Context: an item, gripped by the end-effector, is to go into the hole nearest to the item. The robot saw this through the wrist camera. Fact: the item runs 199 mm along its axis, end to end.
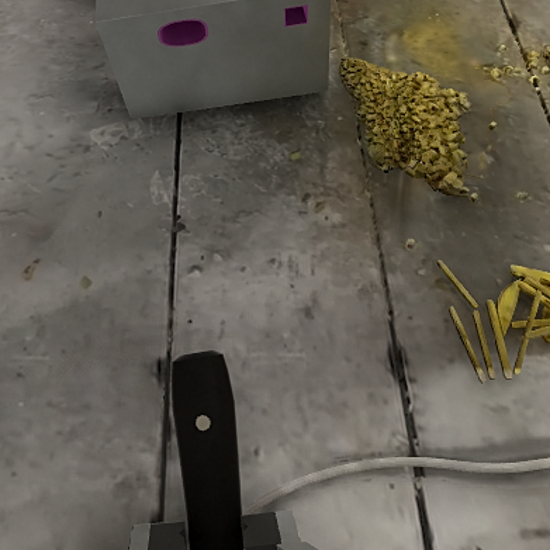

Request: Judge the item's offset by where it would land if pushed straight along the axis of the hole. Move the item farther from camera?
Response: No
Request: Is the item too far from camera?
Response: Yes
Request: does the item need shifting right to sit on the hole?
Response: yes
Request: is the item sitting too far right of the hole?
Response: no
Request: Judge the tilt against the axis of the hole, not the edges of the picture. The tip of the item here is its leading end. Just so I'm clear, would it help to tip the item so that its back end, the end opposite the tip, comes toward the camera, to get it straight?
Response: Yes
